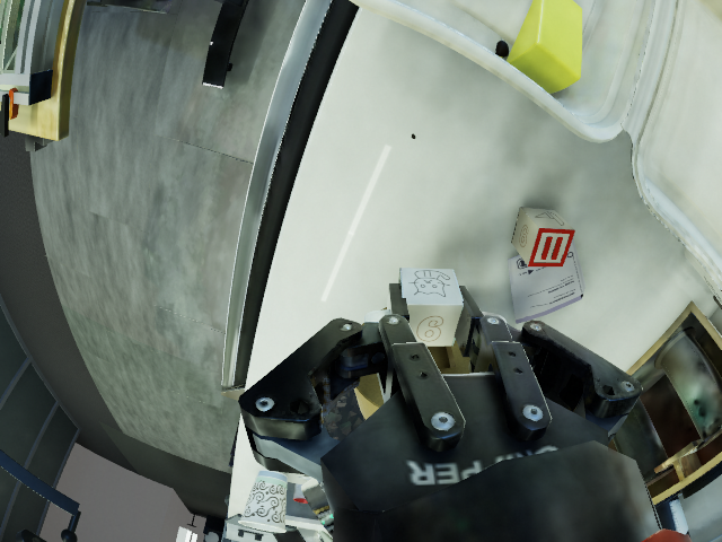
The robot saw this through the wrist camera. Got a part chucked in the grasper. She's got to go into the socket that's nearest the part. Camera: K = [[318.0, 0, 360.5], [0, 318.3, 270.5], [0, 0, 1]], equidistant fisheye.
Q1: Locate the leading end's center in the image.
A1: x=423, y=326

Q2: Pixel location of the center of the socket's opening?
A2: x=424, y=348

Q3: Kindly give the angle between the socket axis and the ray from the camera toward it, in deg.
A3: 40°

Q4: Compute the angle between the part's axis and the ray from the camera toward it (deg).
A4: 46°

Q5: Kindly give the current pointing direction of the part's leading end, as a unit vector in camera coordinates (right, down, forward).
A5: [0.00, 0.82, 0.58]

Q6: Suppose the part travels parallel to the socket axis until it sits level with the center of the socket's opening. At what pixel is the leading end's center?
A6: x=423, y=353

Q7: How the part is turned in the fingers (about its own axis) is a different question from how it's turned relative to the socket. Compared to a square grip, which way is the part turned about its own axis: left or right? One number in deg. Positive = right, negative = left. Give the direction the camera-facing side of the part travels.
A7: -1

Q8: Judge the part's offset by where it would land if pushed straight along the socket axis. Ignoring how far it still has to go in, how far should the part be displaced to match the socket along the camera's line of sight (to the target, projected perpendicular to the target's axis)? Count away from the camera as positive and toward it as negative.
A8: +4 mm

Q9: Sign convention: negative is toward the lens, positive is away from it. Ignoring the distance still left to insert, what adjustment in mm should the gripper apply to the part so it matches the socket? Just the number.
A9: 4

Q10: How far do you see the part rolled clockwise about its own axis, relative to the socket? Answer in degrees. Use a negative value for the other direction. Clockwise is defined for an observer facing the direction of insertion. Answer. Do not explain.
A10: +2

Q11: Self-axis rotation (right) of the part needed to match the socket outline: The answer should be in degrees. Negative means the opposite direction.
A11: +2

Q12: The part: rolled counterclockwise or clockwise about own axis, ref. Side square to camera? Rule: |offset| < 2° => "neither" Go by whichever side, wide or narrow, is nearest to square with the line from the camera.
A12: counterclockwise
